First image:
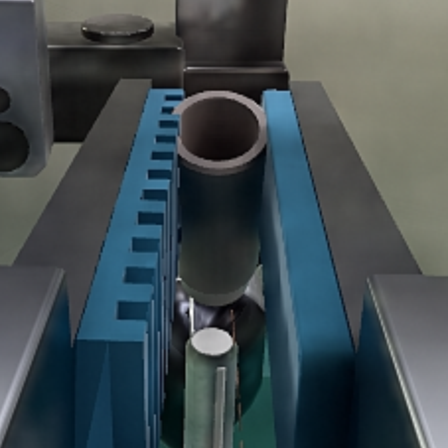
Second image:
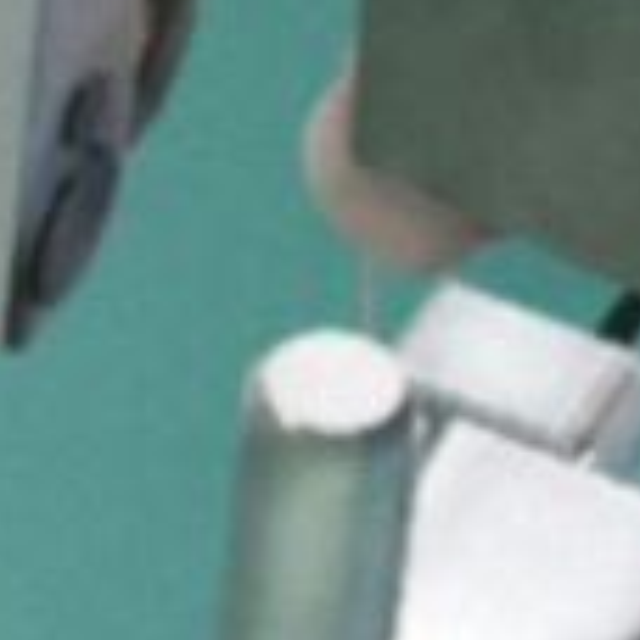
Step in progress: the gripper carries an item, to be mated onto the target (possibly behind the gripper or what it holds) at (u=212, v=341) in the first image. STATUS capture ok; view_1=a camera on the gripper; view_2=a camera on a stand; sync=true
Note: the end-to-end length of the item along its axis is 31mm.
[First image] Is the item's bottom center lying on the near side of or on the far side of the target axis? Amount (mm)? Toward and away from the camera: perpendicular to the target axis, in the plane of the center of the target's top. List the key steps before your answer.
The first image: bottom at [214, 274], target at [212, 341]
The second image: bottom at [400, 178], target at [334, 379]
Let g be the gap along the axis, d the offset away from the first image's camera, and s the offset to the right in the first image
s ≈ 0.0 mm
In the first image it looks 8.6 mm out along the axis: 0.78 g + 0.63 d = 8.6
In the second image it looks 1.6 mm across the axis (right is positive): -0.9 d + 0.43 s = 1.6
Solving: g = 12.5 mm, d = -1.8 mm
Final answer: 1.8 mm to the near side
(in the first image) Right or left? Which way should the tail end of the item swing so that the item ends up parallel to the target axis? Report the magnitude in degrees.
0 deg
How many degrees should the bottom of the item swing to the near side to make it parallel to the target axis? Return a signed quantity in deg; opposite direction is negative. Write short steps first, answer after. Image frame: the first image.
If it were straight, the item would be seen about 56° from end-on
It's seen about 29° from end-on
Its tail end leans 56 - 29 = 27° to the near side, so its bottom points to the far side
Final answer: 27
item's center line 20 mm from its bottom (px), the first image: [216, 188]
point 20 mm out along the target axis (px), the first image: [216, 219]
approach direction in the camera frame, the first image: [-0.01, 0.89, 0.45]
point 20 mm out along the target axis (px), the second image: [380, 28]
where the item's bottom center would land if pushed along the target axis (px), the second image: [372, 396]
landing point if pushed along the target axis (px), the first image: [212, 349]
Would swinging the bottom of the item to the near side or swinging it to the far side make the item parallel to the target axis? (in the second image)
near side
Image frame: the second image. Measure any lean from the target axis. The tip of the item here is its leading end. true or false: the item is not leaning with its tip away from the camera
false
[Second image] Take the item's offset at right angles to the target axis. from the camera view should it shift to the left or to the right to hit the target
to the left
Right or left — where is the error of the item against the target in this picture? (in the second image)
Right
